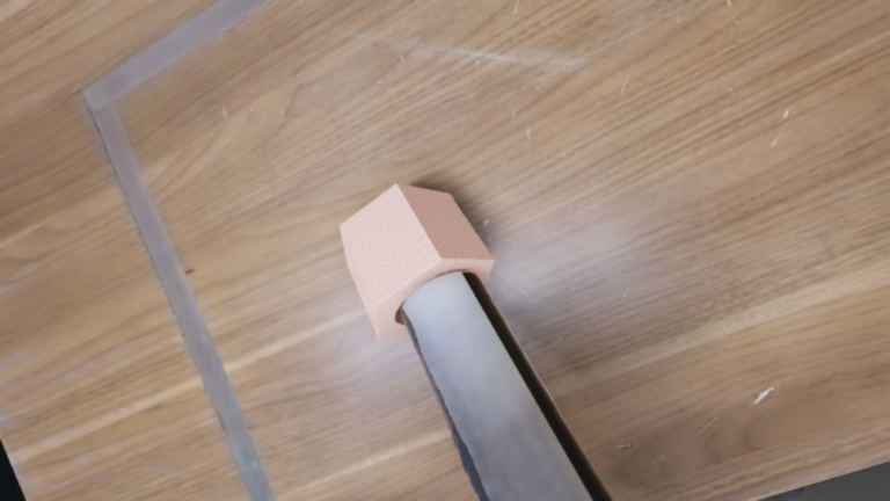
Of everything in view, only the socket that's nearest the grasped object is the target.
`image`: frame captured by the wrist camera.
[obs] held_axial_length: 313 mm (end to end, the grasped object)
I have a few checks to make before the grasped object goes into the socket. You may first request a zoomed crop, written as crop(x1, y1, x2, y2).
crop(290, 191, 600, 501)
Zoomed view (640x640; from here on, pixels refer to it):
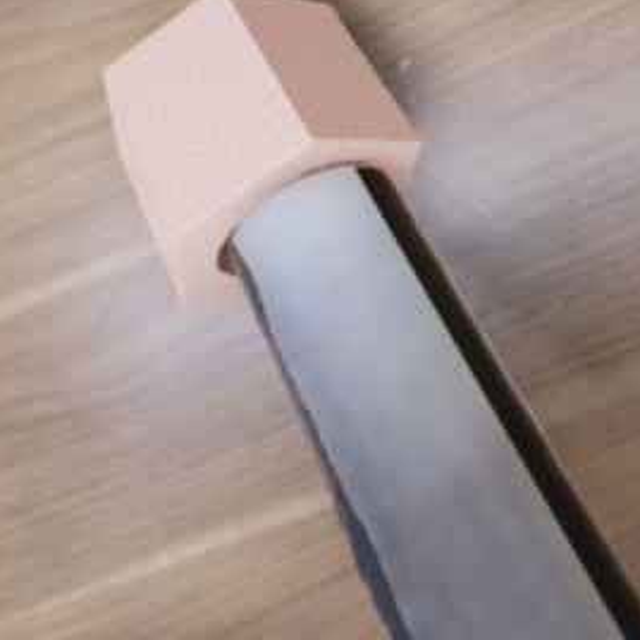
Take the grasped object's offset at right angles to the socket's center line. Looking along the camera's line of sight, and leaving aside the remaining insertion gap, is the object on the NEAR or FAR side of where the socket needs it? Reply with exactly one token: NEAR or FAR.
NEAR
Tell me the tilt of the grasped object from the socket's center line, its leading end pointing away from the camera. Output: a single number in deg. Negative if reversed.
0
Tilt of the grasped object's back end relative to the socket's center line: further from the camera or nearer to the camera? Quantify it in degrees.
0°
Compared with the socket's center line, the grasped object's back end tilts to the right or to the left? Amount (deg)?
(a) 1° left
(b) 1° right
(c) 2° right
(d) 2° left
d
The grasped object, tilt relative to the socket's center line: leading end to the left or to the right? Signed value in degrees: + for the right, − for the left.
2
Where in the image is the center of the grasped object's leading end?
(310, 215)
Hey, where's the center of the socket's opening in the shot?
(300, 226)
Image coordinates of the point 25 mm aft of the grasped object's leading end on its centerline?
(352, 298)
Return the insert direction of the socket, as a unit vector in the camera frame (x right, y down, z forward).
[-0.45, -0.74, 0.51]
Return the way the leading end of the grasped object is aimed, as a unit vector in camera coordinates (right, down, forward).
[-0.42, -0.75, 0.51]
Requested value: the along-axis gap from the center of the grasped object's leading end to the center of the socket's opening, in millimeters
1.7
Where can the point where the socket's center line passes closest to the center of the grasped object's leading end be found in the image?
(303, 231)
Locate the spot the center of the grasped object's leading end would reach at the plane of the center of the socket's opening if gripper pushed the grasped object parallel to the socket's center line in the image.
(307, 210)
